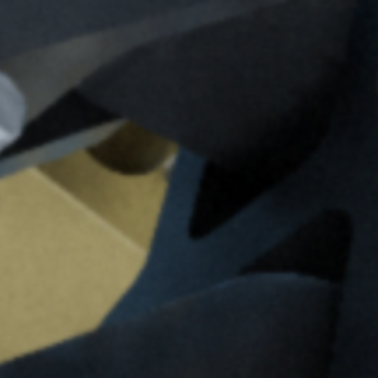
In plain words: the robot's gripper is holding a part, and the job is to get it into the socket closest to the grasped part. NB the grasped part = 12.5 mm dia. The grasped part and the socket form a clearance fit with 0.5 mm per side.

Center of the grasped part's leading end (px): (180, 180)
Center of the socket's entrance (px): (117, 115)
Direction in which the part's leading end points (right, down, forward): [-0.71, 0.61, 0.34]
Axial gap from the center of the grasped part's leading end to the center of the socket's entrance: 1.8 mm
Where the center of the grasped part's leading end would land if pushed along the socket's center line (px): (169, 187)
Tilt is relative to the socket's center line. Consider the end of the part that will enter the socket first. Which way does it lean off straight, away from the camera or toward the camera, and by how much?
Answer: Toward the camera, 11°
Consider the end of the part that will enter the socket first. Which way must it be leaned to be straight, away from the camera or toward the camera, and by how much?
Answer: Away from the camera, 11°
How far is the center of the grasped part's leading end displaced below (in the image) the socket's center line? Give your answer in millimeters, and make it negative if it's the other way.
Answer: 9.1
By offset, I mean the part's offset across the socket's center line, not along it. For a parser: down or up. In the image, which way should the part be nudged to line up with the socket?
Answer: up
